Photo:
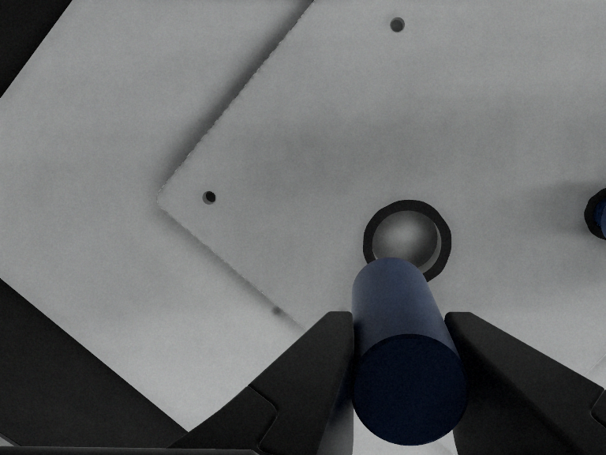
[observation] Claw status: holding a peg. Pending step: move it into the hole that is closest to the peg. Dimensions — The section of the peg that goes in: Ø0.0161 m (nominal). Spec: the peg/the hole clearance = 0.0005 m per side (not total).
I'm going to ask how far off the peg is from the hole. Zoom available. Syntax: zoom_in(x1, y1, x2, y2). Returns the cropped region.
zoom_in(210, 100, 540, 430)
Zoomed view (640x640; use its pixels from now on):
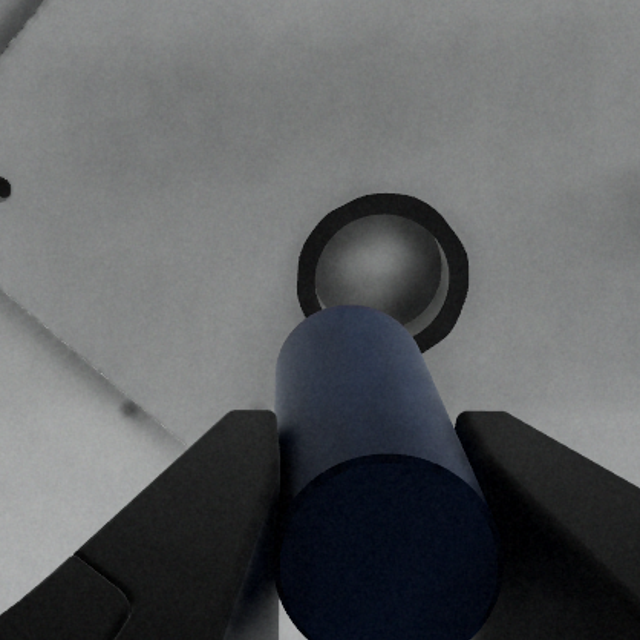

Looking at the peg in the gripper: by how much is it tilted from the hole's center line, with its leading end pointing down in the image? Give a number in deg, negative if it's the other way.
0.9

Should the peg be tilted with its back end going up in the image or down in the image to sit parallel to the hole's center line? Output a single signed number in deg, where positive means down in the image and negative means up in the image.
0.9

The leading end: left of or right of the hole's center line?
left

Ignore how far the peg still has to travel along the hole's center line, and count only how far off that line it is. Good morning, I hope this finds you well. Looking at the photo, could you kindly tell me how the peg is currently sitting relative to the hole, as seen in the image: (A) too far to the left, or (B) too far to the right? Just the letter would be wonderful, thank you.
A

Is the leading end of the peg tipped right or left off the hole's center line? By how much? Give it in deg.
right, 0.7 deg

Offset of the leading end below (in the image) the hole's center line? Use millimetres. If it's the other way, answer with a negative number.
5

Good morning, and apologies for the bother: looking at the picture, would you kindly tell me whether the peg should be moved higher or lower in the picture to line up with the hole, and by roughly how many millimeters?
Higher, by 5 mm

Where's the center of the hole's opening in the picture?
[382, 280]

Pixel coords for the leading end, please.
[349, 376]

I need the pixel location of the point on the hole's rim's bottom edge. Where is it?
[380, 346]

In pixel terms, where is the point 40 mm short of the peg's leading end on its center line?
[377, 511]

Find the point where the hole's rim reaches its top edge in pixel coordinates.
[384, 213]

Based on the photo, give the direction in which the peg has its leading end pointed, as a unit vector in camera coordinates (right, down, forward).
[0.08, -0.16, 0.98]

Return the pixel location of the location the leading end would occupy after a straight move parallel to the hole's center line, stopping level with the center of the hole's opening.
[335, 319]
